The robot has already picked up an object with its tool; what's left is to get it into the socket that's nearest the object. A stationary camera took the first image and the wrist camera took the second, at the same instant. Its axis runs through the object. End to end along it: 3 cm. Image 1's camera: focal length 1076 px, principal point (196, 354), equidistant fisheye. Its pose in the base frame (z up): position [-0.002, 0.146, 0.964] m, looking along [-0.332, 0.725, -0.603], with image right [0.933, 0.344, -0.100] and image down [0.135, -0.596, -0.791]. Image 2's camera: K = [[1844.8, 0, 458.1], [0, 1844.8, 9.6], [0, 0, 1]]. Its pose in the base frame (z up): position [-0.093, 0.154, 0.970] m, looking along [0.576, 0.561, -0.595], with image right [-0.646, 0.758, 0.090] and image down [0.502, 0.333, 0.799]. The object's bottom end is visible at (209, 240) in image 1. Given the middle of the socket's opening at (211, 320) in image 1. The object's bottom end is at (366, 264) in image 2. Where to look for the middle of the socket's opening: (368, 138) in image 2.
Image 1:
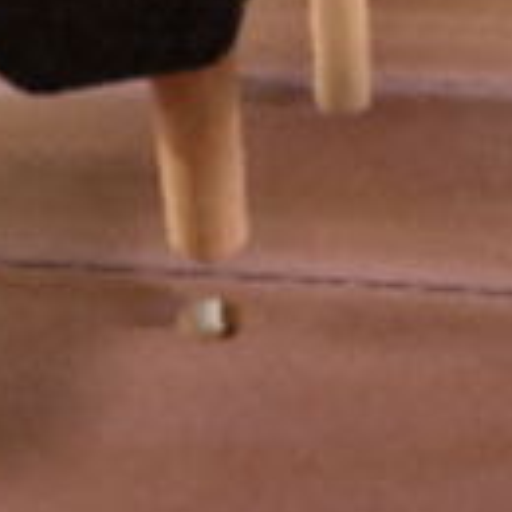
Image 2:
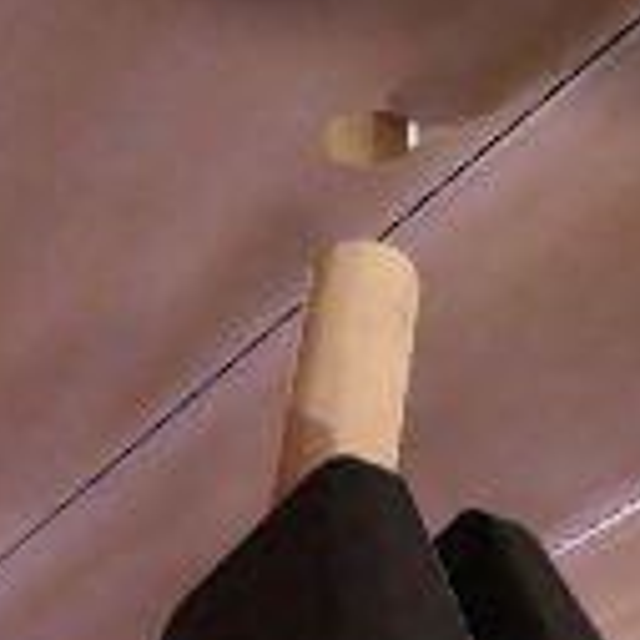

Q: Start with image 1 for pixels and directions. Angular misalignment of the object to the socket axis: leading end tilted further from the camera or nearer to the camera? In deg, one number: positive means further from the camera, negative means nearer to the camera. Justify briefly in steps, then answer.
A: If it were straight, the object would be seen about 59° from end-on
It's seen about 47° from end-on
Its tail end leans 59 - 47 = 12° nearer to the camera, so its leading end points further from the camera
So: 12
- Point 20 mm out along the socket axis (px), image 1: (183, 79)
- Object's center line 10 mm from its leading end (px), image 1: (198, 130)
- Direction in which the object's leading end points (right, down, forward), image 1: [0.08, 0.66, 0.75]
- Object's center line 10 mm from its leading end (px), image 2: (338, 442)
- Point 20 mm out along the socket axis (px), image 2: (394, 494)
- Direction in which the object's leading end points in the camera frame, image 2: [0.10, -0.77, 0.63]
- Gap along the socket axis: 7.4 mm
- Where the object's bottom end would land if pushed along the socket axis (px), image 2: (358, 142)
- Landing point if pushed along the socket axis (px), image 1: (218, 323)
